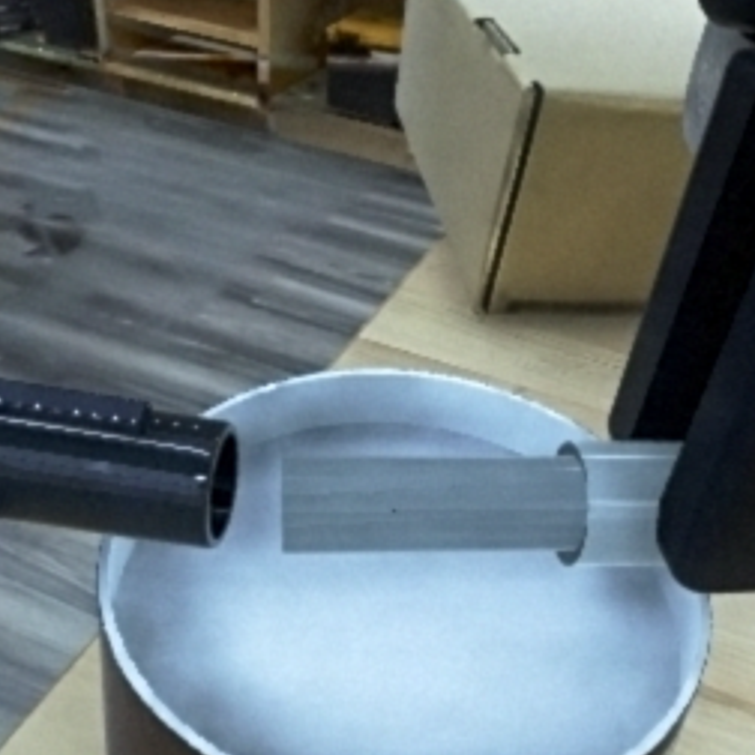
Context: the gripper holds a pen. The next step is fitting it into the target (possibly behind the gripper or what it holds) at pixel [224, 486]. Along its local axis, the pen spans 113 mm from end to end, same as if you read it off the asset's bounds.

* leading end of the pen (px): (282, 505)
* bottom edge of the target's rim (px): (215, 540)
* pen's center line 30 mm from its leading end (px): (600, 503)
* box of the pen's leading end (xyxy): [281, 456, 283, 554]
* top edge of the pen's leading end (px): (282, 455)
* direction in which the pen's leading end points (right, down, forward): [-0.99, 0.01, -0.12]

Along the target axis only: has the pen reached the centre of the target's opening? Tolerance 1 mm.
no
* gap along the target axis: 6 mm
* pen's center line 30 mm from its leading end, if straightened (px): (610, 554)
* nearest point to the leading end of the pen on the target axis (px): (289, 495)
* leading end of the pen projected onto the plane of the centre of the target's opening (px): (213, 495)

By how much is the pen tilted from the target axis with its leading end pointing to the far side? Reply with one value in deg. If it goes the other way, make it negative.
-7.8

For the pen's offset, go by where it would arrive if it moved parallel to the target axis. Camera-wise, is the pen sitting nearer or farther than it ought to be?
nearer

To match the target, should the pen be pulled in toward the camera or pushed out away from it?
Pushed out

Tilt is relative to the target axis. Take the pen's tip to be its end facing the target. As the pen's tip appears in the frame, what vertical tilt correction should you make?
Tip tilted up
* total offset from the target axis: 4 mm
